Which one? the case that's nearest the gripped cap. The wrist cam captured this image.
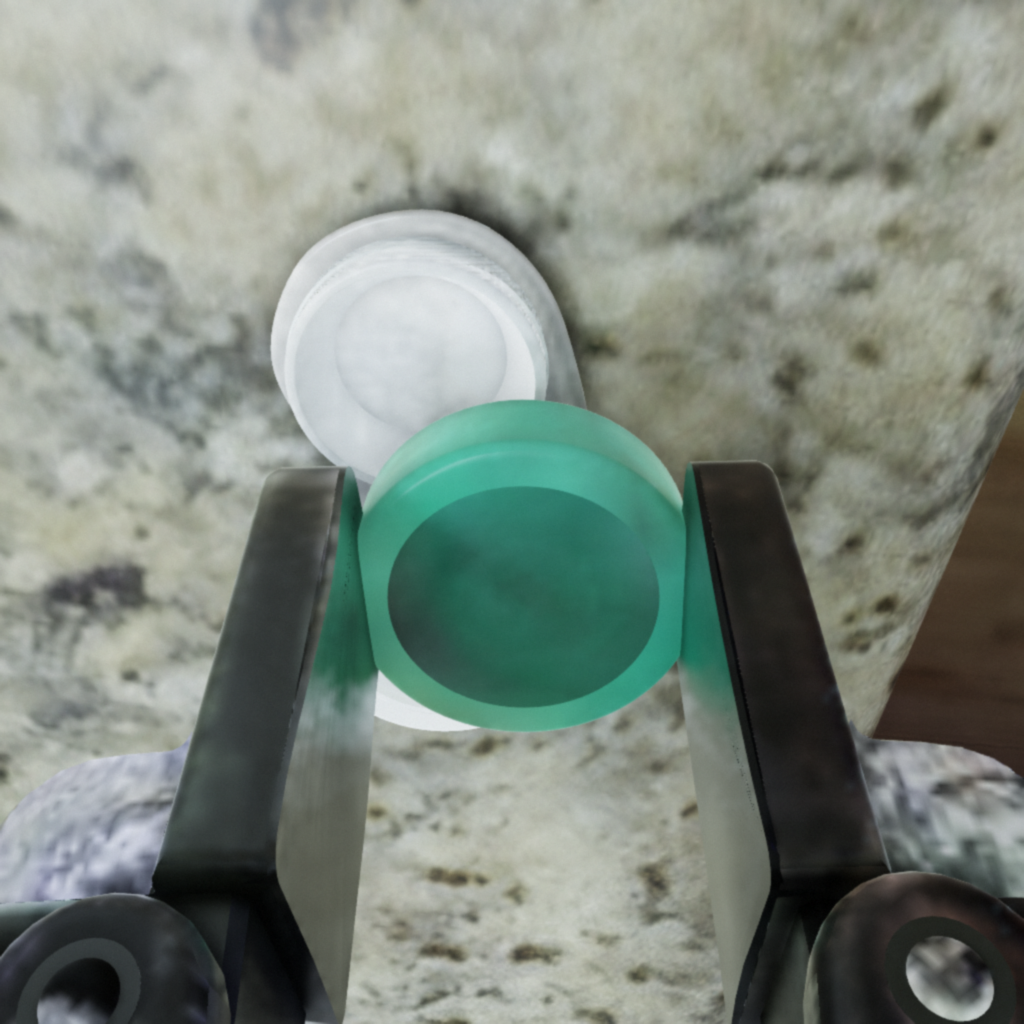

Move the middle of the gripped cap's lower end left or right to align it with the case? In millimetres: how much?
12.0 mm left
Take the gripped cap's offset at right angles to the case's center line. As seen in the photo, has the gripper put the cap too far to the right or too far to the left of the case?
It has put it too far to the right.
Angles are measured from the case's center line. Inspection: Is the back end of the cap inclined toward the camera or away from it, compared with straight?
The back end is inclined 4° toward the camera.
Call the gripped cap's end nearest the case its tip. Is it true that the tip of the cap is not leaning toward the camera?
Yes
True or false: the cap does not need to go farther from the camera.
True
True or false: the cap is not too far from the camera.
False
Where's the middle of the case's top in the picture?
(415, 386)
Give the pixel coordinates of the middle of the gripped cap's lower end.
(523, 547)
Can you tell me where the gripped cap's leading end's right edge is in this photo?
(685, 562)
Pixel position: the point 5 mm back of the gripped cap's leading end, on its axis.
(523, 577)
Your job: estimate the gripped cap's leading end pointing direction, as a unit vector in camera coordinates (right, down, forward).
[0.01, -0.51, 0.86]
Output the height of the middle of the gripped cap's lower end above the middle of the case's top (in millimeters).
16.0
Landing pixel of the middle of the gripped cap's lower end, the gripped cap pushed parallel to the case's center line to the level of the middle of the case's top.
(524, 457)
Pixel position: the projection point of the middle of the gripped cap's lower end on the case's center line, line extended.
(399, 471)
